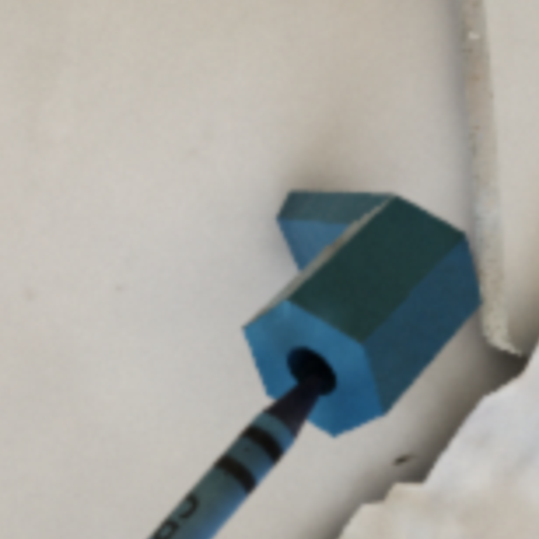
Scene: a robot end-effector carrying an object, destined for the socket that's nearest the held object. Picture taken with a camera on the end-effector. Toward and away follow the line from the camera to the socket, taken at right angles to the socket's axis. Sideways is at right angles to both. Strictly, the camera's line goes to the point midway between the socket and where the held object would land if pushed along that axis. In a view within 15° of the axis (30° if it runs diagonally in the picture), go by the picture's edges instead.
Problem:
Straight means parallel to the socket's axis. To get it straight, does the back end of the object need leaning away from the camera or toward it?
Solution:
Toward the camera
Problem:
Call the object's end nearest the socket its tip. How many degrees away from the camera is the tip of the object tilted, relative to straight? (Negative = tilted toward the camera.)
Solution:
-9°
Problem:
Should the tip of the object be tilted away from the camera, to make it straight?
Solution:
Yes
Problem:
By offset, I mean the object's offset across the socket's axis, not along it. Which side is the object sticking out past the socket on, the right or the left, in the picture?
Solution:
right
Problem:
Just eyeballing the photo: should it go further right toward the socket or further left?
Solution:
It should go further left.
